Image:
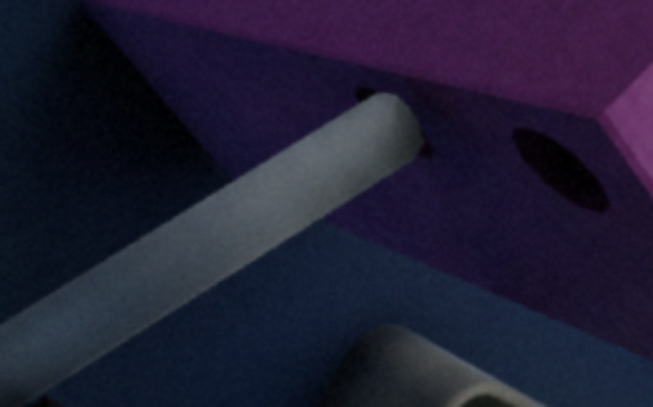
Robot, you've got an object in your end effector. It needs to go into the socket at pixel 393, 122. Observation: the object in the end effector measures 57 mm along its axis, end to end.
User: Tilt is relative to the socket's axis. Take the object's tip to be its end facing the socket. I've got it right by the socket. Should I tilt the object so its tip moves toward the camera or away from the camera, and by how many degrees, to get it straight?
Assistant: Tip toward the camera, 9°

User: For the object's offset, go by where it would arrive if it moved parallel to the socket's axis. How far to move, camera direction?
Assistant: 9.1 mm away from the camera.

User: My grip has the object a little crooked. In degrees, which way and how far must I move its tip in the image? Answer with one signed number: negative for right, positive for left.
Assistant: 14°

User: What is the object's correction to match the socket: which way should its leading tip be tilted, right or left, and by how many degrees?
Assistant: Left, 14 degrees

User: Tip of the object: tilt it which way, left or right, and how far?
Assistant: 14° to the left
